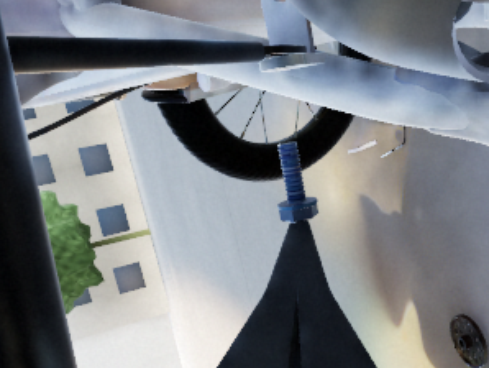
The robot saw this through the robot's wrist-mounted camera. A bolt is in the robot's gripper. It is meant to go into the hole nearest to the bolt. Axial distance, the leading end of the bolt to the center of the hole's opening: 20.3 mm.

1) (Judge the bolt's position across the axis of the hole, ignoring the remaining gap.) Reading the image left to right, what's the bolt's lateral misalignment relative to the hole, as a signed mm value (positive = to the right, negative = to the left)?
-2 mm
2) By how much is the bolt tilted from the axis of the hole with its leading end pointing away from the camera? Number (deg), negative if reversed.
0.3
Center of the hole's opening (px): x=282, y=68
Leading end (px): x=287, y=143
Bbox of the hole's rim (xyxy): [269, 66, 295, 70]
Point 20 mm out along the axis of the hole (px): x=295, y=141
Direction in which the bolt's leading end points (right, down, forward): [-0.15, -0.96, -0.24]
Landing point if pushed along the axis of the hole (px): x=274, y=69
